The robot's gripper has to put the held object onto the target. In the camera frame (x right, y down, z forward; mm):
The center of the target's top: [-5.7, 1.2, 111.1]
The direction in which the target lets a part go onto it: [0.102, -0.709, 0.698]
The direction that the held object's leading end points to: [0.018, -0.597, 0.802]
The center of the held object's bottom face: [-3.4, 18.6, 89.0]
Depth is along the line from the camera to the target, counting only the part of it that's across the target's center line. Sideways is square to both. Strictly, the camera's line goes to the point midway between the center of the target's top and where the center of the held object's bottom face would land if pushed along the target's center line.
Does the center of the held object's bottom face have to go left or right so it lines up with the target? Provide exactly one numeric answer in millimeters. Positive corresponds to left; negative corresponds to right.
5
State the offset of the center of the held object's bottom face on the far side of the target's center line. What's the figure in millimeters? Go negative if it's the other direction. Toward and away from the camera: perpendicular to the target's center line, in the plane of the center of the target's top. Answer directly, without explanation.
-4
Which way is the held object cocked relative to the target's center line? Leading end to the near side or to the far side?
far side
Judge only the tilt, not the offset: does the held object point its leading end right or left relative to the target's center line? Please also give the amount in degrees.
4° left
